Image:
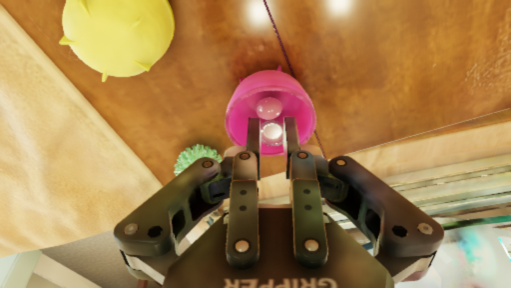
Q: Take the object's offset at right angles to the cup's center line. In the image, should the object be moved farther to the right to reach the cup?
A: No
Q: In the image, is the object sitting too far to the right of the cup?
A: Yes
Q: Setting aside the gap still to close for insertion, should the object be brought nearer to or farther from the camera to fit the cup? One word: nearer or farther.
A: nearer
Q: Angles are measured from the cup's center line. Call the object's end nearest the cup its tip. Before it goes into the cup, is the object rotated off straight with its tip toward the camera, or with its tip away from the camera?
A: It's rotated with its tip away from the camera.
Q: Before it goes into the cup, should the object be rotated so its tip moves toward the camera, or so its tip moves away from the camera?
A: It should be rotated so its tip moves toward the camera.
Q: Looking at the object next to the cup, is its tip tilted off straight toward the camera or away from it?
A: Its tip is tilted off away from the camera.
